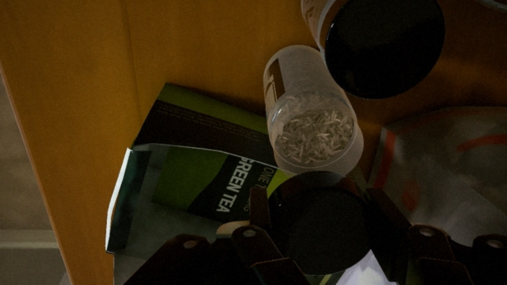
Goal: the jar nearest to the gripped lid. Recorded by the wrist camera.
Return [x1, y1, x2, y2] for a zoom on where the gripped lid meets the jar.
[200, 55, 430, 285]
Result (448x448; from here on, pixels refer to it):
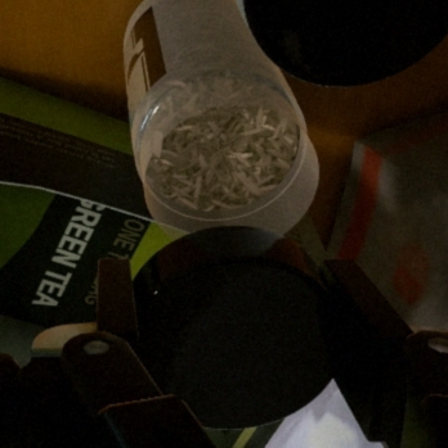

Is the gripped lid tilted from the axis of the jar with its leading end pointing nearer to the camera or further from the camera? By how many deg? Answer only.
4 deg further

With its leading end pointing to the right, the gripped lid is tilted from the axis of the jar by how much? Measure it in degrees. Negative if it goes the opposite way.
0

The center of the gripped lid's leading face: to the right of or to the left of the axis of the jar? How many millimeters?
8 mm left

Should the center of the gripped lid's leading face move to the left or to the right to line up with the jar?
Right

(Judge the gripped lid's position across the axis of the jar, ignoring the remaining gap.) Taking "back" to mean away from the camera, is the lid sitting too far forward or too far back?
too far back

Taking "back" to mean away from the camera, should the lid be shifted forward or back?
forward
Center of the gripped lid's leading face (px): [227, 312]
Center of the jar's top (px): [221, 151]
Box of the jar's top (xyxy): [136, 73, 308, 221]
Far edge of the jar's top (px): [238, 220]
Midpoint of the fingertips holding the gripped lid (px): [221, 296]
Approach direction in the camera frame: [-0.01, -0.51, 0.86]
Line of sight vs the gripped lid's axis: 38 deg
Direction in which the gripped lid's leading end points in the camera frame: [0.01, -0.45, 0.89]
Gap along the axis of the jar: 33 mm
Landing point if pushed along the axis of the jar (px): [207, 227]
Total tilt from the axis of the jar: 4 deg
